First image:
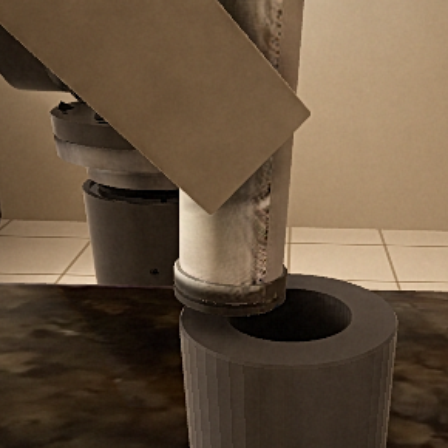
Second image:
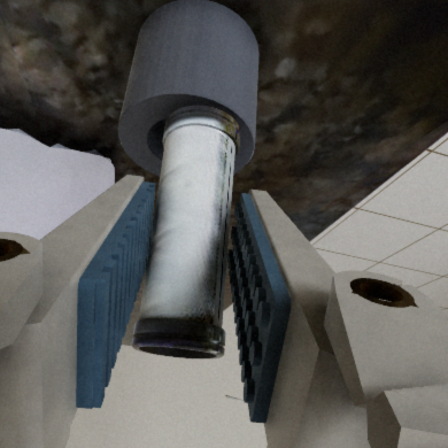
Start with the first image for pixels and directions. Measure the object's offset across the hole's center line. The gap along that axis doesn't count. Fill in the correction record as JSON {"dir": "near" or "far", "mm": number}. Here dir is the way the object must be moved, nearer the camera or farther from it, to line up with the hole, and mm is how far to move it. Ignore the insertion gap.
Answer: {"dir": "near", "mm": 3}

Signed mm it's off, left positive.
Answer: 11 mm

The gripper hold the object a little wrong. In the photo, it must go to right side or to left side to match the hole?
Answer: Right side

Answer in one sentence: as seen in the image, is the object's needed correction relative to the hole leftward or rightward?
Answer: Its needed correction is rightward.

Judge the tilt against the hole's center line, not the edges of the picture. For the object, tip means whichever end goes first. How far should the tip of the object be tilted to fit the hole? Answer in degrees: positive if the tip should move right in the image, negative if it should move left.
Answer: +4°

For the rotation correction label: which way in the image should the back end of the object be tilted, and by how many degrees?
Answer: Left, 4°

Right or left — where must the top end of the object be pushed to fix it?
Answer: It must be pushed to the left.
